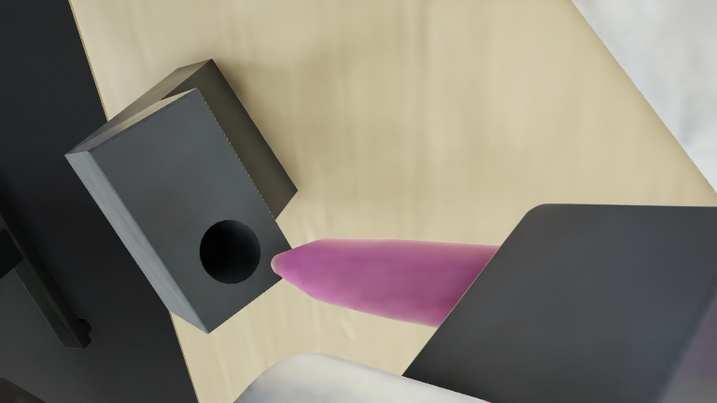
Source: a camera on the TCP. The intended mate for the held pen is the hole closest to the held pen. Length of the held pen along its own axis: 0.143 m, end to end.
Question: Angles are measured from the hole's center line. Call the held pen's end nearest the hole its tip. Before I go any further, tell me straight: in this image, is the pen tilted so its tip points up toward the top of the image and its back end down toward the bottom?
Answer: No
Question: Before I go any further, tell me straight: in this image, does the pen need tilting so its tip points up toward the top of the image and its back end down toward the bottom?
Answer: Yes
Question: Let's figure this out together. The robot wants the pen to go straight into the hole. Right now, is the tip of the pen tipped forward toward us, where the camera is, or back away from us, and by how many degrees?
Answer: Forward toward us, 9 degrees.
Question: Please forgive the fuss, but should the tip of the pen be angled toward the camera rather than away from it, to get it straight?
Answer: No
